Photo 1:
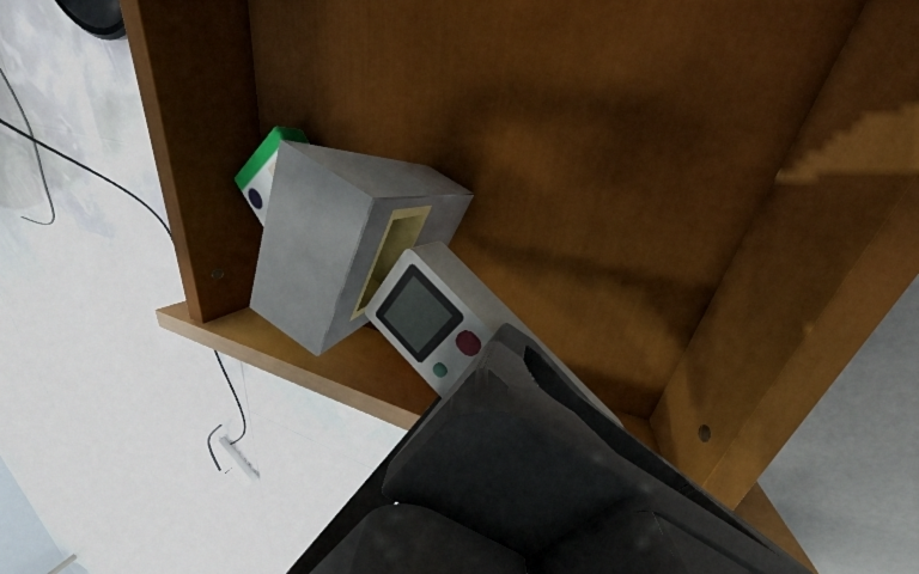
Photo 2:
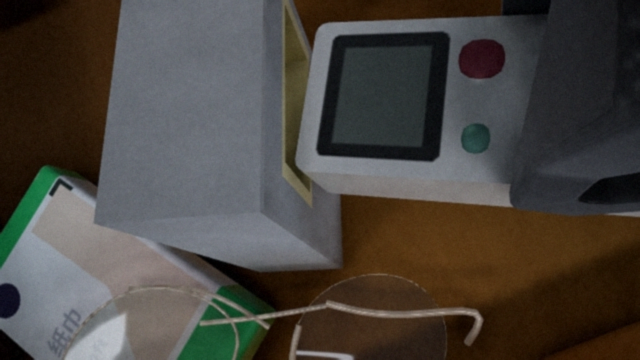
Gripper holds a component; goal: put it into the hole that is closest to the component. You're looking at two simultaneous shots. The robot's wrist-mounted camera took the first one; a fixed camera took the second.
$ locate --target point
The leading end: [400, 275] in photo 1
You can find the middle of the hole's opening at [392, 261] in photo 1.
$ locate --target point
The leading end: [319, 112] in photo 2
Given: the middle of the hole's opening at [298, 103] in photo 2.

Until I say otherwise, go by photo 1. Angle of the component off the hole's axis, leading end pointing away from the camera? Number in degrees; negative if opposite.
0
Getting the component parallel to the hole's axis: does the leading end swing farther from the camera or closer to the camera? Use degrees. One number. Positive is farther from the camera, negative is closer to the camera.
0
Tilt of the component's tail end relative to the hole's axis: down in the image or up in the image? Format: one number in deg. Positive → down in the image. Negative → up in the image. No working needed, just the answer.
12
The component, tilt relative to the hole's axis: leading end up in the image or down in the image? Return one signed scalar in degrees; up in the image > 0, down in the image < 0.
12
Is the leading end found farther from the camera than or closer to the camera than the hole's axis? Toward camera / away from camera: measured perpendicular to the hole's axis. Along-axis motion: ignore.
farther
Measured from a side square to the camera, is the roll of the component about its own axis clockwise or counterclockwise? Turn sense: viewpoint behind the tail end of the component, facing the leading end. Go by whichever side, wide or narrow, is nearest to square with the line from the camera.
counterclockwise
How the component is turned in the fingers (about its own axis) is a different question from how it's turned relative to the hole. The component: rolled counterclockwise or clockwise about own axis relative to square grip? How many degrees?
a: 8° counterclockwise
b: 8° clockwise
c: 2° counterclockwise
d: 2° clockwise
a
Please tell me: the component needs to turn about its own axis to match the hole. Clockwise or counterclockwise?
clockwise
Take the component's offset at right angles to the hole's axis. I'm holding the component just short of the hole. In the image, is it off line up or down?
down
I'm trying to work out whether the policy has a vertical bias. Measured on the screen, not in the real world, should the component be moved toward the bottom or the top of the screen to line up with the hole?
Top
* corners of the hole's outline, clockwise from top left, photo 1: [393, 219], [426, 213], [391, 291], [356, 312]
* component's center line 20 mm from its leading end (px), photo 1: [432, 307]
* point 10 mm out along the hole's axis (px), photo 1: [410, 274]
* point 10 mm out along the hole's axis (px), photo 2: [333, 99]
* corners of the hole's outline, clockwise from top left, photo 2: [285, 4], [307, 60], [310, 192], [285, 162]
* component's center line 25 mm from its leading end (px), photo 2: [411, 114]
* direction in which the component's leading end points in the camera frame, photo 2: [-0.94, -0.07, 0.32]
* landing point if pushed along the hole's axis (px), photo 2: [298, 114]
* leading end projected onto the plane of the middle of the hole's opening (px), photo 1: [389, 267]
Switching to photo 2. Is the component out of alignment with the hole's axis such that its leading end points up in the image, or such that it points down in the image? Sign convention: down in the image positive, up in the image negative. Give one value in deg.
-7
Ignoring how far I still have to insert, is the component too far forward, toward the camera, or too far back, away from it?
It's too far forward.
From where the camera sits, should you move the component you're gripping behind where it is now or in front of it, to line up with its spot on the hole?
Behind
